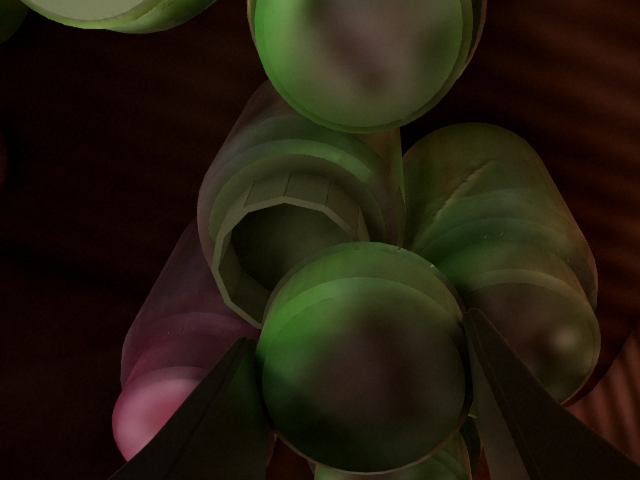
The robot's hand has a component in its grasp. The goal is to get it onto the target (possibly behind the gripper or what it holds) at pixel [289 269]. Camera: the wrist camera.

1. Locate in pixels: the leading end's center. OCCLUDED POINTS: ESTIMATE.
(364, 340)
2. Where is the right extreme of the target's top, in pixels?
(367, 280)
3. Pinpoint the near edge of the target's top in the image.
(296, 197)
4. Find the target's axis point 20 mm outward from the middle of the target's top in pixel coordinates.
(276, 322)
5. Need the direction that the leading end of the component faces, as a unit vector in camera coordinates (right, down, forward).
[0.07, -0.33, 0.94]
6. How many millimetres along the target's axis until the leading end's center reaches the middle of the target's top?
14 mm
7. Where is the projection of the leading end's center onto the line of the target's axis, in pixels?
(280, 306)
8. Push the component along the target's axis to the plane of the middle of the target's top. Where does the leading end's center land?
(366, 301)
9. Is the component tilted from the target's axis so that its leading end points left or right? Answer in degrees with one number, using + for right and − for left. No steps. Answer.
0.7
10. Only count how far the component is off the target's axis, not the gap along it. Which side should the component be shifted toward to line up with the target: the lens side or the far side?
the lens side
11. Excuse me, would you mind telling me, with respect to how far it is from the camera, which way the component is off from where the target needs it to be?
Too far from the camera
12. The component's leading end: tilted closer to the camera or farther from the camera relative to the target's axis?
Farther
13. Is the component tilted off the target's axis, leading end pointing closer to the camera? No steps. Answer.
No
